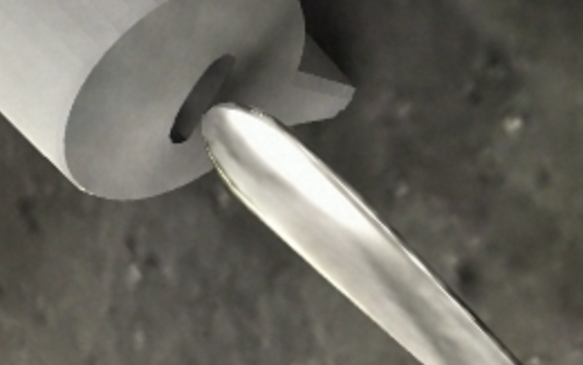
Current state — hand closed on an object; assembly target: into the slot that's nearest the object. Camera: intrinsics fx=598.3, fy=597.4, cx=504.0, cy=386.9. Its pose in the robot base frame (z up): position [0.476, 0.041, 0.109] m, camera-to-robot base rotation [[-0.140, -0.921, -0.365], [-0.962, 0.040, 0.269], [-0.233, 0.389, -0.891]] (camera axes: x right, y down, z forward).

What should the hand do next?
Swing the object's back end 4° left, pivoting on its leading end. Move the object 2 mm towards the camera. Then slide it straight in.

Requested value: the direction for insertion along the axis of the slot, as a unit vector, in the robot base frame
[0.81, 0.59, 0.00]

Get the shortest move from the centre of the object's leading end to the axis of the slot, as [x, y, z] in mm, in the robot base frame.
[0.7, -1.0, 1.5]

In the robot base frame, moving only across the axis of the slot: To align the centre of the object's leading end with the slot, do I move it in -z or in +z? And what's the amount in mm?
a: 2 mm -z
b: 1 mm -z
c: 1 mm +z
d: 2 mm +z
d

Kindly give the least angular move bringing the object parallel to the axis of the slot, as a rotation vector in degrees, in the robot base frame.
[0, 1, -4]
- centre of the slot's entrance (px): (198, 100)
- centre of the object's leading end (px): (208, 116)
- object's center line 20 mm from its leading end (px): (329, 227)
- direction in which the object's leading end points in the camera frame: [-0.73, -0.67, -0.11]
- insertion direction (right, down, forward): [-0.68, -0.72, -0.14]
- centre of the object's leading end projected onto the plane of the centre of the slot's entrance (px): (202, 109)
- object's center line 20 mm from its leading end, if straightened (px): (322, 235)
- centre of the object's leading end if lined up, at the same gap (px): (205, 108)
